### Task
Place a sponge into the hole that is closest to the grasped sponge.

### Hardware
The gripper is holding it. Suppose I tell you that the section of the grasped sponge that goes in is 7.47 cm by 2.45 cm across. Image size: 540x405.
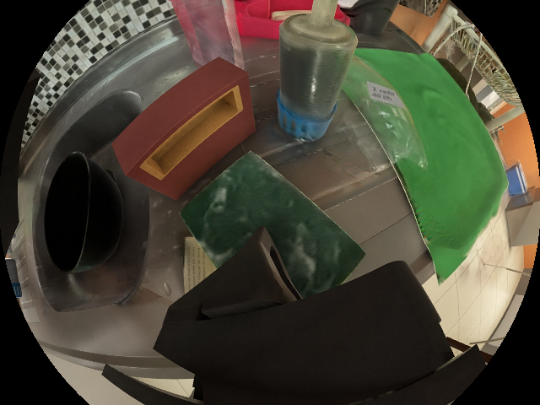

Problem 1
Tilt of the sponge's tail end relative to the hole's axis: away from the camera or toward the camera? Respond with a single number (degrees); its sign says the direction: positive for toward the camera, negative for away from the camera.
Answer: +13
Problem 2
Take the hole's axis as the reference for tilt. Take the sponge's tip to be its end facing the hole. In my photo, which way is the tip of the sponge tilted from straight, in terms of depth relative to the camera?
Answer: Away from the camera
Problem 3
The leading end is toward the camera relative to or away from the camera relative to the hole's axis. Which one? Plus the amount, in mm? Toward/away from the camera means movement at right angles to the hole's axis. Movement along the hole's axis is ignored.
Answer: away, 35.1 mm
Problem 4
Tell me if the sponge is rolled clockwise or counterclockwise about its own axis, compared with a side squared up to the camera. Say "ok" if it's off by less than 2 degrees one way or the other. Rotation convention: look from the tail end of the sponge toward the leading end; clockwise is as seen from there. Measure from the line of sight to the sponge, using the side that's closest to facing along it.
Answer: ok
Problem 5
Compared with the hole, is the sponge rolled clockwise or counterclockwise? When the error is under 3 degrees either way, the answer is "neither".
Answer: neither
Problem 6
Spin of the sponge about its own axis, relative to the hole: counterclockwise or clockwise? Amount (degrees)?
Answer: clockwise, 2 degrees
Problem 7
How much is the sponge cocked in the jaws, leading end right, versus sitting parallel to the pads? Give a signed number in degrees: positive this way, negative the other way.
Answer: -23
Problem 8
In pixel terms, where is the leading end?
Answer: [218, 186]
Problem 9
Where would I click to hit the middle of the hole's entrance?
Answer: [194, 132]
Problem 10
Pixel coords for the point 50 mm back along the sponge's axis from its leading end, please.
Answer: [258, 230]
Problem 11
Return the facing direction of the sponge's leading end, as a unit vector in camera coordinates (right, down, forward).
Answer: [-0.67, -0.65, 0.36]
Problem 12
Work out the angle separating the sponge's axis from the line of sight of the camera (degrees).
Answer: 54 degrees
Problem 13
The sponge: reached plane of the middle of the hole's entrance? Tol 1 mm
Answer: no
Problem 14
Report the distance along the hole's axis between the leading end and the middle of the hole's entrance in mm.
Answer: 29.1 mm
